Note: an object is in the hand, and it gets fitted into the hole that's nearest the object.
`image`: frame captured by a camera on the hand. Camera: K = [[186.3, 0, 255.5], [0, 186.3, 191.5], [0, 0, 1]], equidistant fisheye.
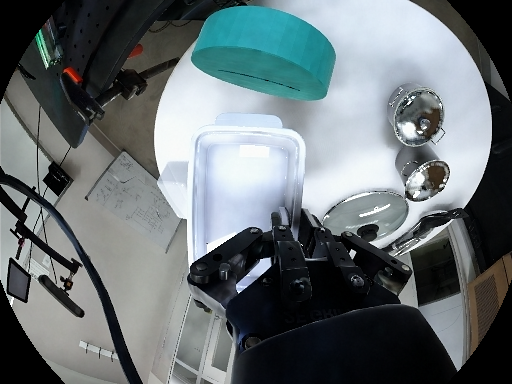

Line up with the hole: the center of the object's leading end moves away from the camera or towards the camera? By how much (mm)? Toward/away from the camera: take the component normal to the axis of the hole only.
Unclear from this view: somewhere between 3.0 mm towards and 12.0 mm away. I'd look again from closer, or from another side.
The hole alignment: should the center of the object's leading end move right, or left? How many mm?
1.2 mm left
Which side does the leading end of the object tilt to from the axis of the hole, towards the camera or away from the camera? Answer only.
away
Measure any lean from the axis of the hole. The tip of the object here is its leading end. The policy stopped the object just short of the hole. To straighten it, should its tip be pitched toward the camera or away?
Its tip should be pitched toward the camera.
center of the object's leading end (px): (249, 113)
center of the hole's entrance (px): (258, 78)
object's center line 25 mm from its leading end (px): (246, 141)
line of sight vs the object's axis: 72°
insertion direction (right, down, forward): [0.27, -0.91, -0.31]
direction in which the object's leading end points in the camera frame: [0.07, -0.99, -0.10]
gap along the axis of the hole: 33.9 mm
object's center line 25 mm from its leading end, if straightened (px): (241, 140)
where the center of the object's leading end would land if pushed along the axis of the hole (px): (259, 77)
